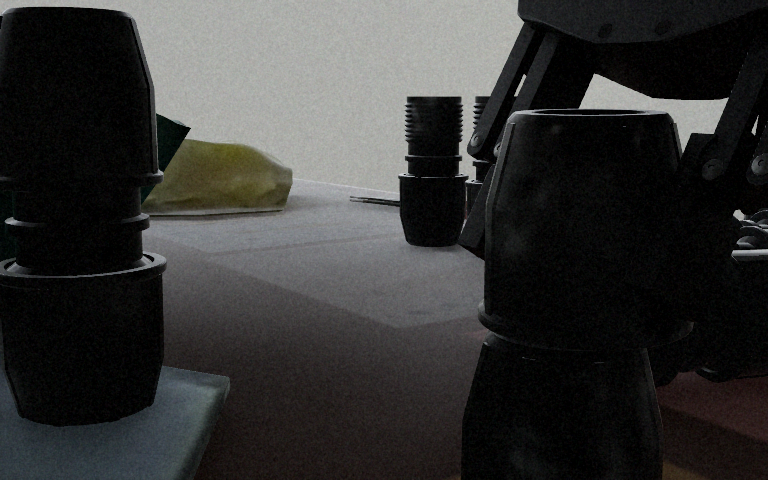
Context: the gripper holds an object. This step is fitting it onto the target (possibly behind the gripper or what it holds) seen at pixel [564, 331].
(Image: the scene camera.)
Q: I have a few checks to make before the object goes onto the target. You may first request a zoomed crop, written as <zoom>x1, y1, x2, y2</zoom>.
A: <zoom>380, 80, 740, 440</zoom>
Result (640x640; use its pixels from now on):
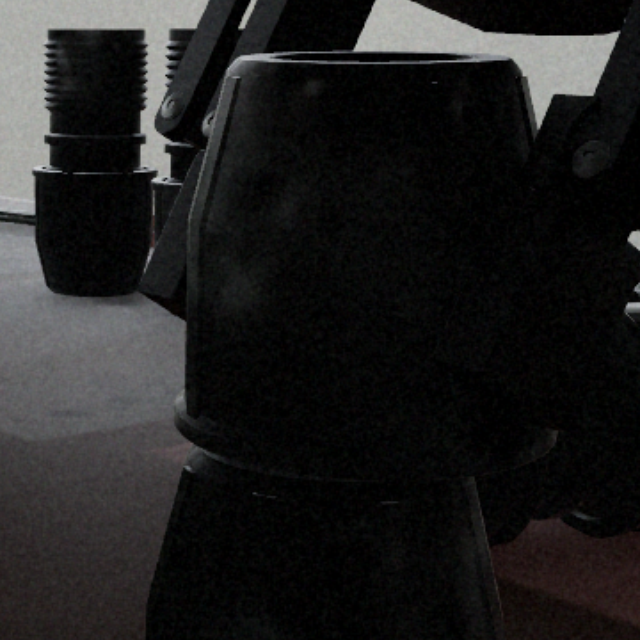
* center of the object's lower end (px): (360, 426)
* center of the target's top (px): (327, 447)
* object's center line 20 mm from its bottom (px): (365, 269)
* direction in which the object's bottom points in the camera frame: [0.01, 0.98, 0.18]
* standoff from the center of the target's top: 1.9 mm
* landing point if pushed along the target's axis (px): (359, 440)
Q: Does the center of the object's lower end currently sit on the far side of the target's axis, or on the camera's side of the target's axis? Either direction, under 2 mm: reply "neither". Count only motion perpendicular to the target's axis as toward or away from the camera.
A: far side
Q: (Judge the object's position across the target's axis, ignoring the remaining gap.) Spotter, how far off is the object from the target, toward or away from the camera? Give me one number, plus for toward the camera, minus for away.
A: -4.1 mm
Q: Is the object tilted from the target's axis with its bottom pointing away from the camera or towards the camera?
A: away
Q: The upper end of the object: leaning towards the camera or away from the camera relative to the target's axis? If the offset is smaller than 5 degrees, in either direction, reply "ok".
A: ok
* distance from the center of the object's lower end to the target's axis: 5.7 mm
